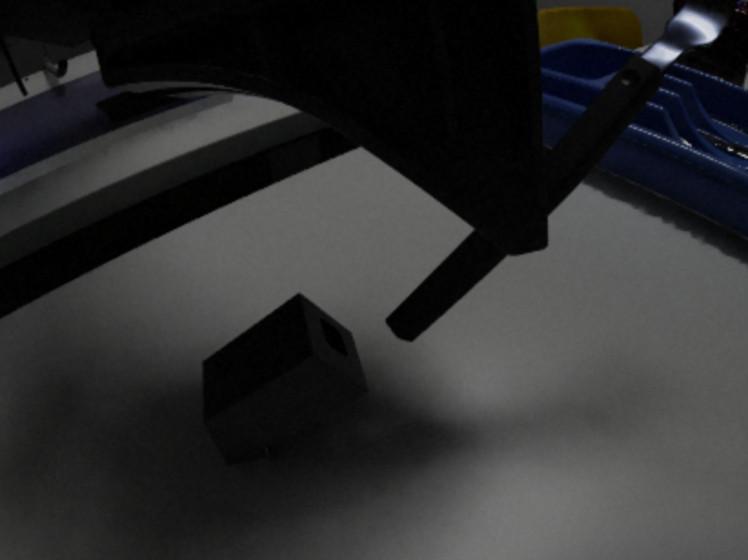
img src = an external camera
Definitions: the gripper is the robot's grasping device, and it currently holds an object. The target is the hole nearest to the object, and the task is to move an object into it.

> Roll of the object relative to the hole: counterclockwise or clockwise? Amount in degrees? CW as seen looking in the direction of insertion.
13 degrees counterclockwise

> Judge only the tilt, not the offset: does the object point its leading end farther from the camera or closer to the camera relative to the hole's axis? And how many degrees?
0 degrees

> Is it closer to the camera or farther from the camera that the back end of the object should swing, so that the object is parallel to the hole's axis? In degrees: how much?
0 degrees

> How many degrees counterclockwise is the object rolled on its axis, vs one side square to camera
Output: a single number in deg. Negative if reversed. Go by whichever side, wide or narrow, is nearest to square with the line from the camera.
-29

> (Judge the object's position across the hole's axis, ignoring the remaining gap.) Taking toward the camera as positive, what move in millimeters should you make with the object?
3.2 mm
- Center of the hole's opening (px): x=334, y=337
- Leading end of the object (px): x=397, y=332
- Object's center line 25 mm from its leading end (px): x=457, y=275
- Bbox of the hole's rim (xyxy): [320, 318, 347, 356]

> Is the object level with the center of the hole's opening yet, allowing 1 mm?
No
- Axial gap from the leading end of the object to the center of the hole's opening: 16.8 mm
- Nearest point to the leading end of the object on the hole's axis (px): x=378, y=308
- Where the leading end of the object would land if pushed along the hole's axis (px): x=353, y=360
